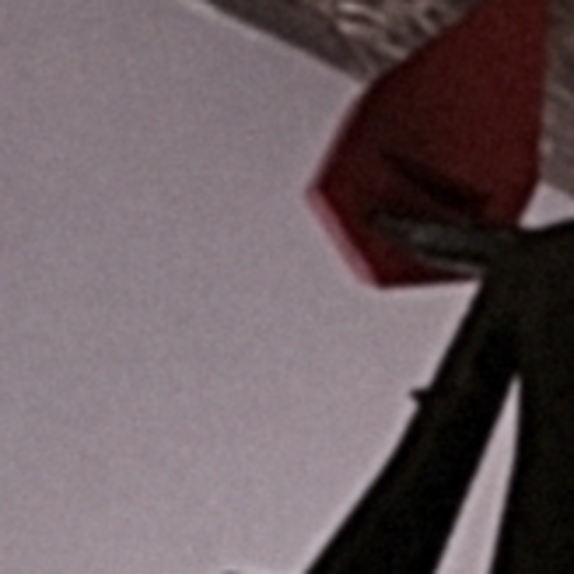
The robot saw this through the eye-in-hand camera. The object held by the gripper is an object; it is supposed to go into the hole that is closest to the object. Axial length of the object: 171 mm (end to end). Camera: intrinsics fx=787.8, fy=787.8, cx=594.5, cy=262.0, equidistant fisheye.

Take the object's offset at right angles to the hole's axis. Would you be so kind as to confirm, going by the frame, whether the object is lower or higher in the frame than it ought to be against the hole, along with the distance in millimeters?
Lower, 13.0 mm
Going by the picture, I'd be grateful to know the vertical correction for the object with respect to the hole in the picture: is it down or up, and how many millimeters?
Up, 13.0 mm
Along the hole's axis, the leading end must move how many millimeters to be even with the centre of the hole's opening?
Unclear at this size: probably 0 to 15 mm. A closer look would settle it.
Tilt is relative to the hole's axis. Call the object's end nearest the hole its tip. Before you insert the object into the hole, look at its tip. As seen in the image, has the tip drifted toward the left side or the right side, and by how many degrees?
The left side, 9.5 degrees
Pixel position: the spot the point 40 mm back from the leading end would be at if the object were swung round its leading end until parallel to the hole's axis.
(449, 240)
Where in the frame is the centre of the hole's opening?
(433, 182)
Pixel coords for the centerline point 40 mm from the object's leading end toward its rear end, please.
(482, 247)
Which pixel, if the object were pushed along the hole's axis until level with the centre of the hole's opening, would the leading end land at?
(398, 238)
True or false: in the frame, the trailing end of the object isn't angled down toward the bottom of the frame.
False
